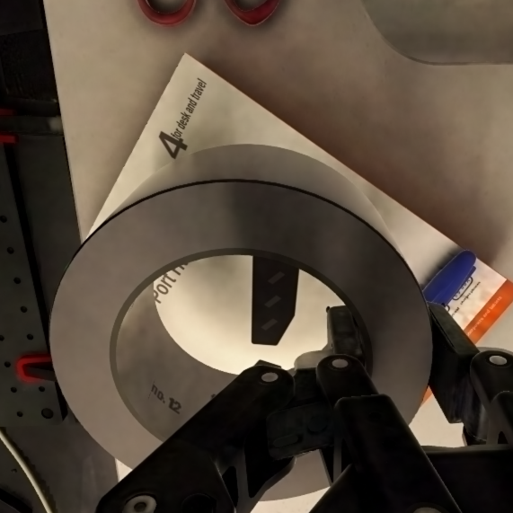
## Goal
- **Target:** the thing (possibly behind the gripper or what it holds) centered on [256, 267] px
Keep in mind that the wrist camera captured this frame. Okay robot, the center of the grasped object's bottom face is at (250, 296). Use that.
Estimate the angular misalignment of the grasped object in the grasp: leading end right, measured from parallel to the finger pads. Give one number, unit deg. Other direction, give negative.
0.1
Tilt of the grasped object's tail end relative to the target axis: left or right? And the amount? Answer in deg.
left, 0.6°
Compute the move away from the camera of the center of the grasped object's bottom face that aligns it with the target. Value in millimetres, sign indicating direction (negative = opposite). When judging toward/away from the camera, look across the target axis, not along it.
1.5
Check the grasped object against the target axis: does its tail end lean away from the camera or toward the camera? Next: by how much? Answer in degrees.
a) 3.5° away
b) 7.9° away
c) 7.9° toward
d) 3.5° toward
b
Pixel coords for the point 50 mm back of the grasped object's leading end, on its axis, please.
(241, 370)
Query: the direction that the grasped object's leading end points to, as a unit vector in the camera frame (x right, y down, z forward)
[0.02, -0.48, 0.88]
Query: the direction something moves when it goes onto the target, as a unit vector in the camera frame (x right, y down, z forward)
[-0.01, -0.35, 0.94]
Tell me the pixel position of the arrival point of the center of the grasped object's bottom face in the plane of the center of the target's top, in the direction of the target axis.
(253, 264)
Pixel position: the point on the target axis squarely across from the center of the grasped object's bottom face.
(254, 300)
